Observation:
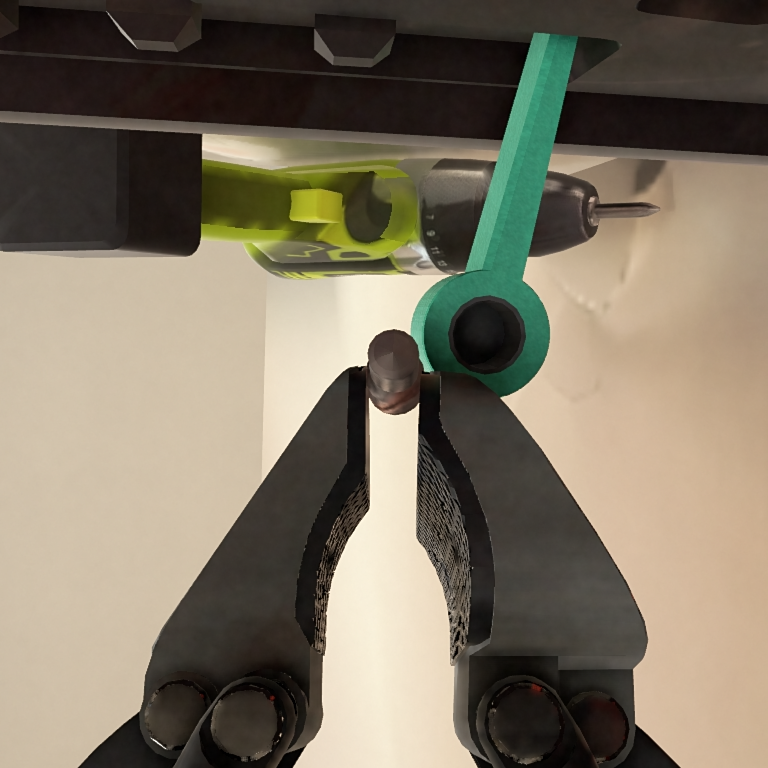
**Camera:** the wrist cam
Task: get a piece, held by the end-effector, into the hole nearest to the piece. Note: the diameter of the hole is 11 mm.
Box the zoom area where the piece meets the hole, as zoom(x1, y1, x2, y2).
zoom(110, 110, 580, 580)
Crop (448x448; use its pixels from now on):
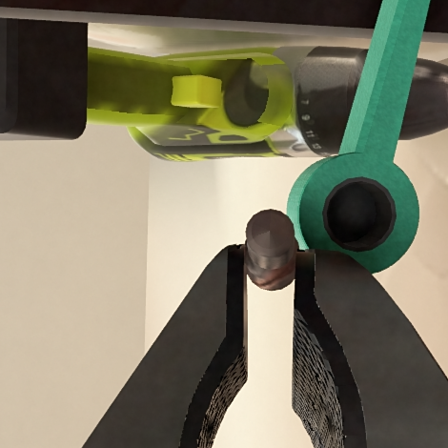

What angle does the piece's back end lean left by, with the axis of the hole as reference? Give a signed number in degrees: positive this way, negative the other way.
7

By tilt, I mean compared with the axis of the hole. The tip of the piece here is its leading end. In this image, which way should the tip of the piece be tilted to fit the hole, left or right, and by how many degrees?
Left, 7 degrees

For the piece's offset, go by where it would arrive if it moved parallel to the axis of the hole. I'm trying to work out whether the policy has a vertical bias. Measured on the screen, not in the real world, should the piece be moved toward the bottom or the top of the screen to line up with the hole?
Top

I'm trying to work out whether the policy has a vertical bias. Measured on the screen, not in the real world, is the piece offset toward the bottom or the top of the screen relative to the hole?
Bottom

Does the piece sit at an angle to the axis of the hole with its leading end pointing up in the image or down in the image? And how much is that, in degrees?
Down, 20°

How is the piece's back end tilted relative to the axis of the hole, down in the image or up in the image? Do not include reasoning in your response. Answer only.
Up
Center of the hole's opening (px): (359, 214)
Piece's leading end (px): (272, 266)
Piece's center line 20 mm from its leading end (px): (269, 231)
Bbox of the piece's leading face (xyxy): [245, 240, 299, 292]
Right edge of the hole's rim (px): (392, 214)
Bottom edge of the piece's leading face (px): (272, 292)
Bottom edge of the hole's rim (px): (359, 247)
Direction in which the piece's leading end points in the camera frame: [0.03, 0.25, 0.97]
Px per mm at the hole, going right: 5.9
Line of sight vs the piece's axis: 14°

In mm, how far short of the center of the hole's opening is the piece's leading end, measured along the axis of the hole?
Hard to tell when looking along the axis: about 0 to 12 mm. A look from the side would settle it.
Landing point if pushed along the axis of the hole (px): (271, 265)
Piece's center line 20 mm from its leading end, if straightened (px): (286, 279)
